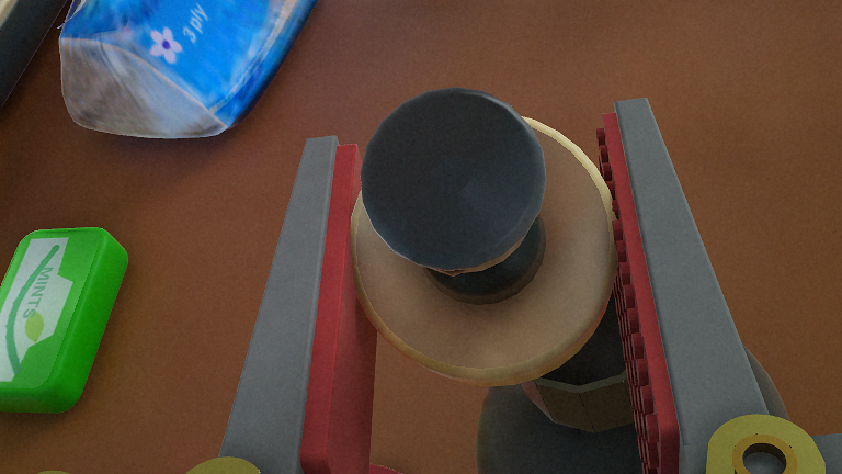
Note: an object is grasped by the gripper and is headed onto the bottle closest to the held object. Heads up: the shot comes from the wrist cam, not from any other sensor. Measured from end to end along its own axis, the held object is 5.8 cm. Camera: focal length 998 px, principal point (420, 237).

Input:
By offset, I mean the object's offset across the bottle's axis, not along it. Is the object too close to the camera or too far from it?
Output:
Too close
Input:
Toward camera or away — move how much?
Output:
6.9 mm away from the camera.
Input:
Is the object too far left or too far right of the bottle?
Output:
left
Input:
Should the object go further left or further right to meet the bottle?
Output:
right
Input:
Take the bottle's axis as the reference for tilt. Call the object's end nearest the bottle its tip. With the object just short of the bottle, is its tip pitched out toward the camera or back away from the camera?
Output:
Back away from the camera
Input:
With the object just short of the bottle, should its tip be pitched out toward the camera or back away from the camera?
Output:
Out toward the camera
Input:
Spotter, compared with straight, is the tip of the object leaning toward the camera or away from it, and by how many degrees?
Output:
Away from the camera, 25°
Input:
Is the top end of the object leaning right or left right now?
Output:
Right
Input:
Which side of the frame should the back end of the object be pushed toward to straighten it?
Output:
Left
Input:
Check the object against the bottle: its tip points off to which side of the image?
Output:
Left
